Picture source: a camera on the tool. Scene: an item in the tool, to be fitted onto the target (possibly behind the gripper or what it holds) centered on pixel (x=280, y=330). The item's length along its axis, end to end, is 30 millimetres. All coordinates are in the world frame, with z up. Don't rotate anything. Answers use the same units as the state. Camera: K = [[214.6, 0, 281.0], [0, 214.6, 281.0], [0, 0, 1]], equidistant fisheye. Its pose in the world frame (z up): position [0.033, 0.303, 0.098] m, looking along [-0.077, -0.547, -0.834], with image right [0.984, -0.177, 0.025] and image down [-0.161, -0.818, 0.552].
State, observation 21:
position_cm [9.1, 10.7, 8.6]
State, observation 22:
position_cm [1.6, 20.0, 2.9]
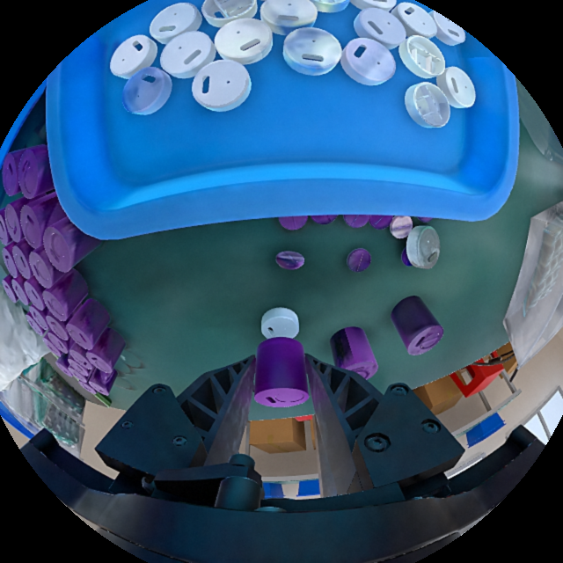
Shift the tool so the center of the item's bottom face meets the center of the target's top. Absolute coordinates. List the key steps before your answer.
Now at [1.6, 20.0, 2.9]
Move by [0.1, 0.5, -1.2]
x: 1.6 + 0.1 = 1.7
y: 20.0 + 0.5 = 20.5
z: 2.9 - 1.2 = 1.7
So: [1.7, 20.5, 1.7]
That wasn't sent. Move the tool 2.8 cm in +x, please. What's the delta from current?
[2.8, 0.0, 0.0]
